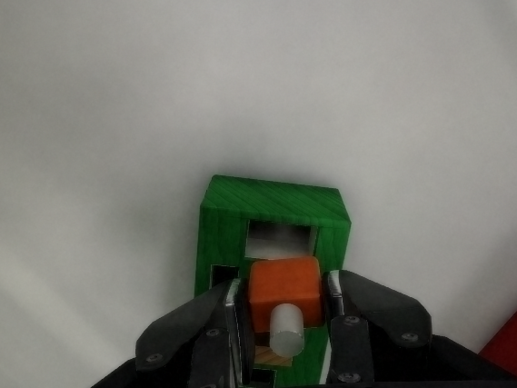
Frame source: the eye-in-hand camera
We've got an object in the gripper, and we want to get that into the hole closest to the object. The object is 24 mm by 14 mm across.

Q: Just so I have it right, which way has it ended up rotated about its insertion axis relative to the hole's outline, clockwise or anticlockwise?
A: Anticlockwise
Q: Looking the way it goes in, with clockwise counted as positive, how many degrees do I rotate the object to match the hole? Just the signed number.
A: +14
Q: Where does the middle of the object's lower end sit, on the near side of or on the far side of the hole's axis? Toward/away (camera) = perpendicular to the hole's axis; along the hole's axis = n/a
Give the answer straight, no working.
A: Far side
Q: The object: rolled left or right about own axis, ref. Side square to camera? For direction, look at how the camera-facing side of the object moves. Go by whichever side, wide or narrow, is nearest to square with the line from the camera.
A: Left
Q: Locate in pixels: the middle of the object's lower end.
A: [285, 272]
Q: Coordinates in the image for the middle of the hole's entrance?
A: [280, 243]
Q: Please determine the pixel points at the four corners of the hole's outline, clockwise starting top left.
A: [247, 219], [318, 227], [312, 265], [243, 258]
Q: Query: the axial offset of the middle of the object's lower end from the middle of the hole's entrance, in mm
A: 9
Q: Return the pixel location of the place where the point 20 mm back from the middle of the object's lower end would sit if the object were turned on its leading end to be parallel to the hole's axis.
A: [287, 307]
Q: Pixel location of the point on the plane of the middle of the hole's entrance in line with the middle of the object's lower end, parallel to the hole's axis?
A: [285, 259]
